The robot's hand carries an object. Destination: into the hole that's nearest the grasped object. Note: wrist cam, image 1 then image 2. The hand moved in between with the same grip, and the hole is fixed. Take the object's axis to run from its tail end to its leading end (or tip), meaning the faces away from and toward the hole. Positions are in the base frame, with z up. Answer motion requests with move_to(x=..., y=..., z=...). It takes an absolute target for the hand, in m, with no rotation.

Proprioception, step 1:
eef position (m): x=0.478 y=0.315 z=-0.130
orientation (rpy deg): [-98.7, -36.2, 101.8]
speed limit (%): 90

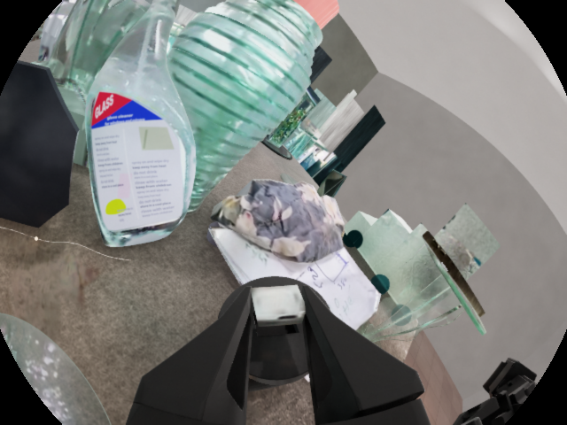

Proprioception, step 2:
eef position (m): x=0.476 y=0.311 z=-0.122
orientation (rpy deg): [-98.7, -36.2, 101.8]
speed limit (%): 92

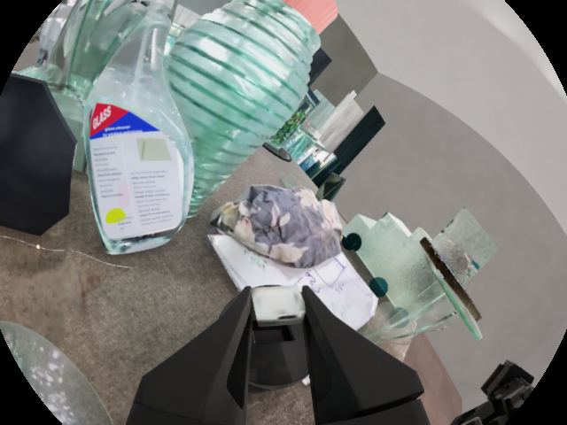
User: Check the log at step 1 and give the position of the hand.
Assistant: x=0.478 y=0.315 z=-0.130
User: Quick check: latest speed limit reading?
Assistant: 92%
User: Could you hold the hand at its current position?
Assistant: move_to(x=0.476, y=0.311, z=-0.122)
